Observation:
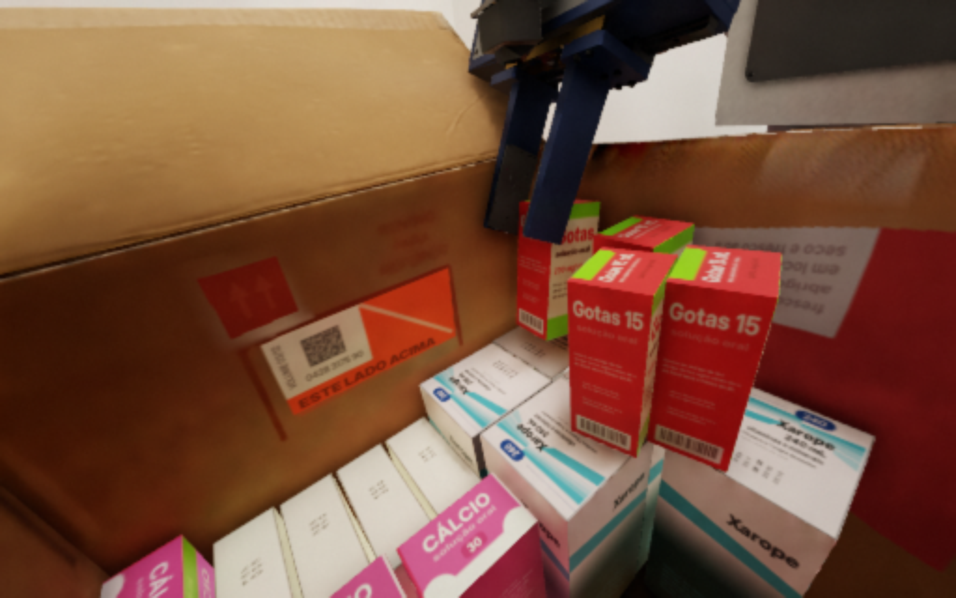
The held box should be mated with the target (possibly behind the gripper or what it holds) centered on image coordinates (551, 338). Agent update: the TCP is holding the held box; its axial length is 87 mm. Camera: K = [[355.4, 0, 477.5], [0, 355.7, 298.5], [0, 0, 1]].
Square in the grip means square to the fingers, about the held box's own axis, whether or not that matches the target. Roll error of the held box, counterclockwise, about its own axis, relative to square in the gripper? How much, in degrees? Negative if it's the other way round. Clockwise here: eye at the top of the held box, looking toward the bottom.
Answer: 0.9

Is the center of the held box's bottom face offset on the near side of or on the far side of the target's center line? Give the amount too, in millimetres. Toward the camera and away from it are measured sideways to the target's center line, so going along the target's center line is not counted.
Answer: Unclear from this view: somewhere between 9.0 mm to the near side and 2.0 mm to the far side. A closer look or another angle would help.

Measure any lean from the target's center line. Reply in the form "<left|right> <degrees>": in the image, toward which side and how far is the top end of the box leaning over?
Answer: right 6.0

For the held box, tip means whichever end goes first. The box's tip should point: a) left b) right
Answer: b

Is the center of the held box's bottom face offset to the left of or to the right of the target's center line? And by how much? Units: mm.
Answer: right, 0.7 mm

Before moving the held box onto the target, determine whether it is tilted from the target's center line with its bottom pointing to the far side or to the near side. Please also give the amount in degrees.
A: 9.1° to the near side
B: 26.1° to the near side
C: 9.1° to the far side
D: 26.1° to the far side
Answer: A

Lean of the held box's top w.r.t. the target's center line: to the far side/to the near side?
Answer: far side
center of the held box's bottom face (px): (551, 325)
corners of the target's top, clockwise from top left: (491, 341), (550, 307), (614, 335), (551, 379)
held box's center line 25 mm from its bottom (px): (553, 293)
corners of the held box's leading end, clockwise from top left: (515, 324), (555, 312), (587, 327), (546, 341)
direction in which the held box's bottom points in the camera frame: [0.01, 0.94, 0.35]
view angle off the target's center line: 54.5°
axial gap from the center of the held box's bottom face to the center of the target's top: 11.9 mm
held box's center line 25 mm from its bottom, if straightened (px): (549, 295)
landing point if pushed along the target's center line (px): (552, 339)
